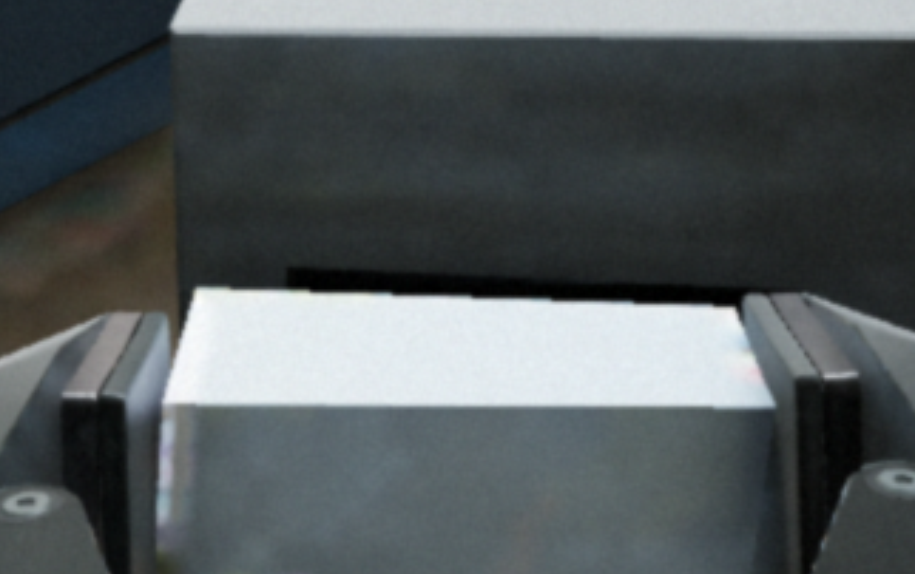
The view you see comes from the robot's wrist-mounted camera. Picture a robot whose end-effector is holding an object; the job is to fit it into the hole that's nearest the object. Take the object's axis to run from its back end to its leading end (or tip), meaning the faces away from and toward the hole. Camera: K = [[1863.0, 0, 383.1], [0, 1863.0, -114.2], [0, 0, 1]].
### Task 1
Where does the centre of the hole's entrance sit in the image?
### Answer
(555, 299)
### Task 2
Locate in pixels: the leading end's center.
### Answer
(463, 300)
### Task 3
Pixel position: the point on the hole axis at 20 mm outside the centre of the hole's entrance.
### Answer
(567, 399)
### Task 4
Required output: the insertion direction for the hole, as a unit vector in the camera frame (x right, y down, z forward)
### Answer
[0.03, -0.23, 0.97]
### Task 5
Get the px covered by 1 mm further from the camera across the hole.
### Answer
9.3
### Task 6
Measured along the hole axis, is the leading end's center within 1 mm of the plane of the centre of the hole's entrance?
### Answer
No
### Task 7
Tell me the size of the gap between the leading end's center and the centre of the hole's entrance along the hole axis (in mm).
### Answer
18.7 mm
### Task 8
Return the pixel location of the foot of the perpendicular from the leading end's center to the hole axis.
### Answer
(566, 392)
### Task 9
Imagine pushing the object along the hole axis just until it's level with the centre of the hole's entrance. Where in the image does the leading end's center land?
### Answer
(462, 215)
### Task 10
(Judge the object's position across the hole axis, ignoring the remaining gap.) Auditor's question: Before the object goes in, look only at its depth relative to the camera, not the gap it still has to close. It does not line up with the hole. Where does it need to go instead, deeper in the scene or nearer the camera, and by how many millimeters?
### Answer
Deeper in the scene, 9.4 mm
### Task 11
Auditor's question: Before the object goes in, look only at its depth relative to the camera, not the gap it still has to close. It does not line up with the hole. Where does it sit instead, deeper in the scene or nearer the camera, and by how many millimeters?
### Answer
Nearer the camera, 9.4 mm
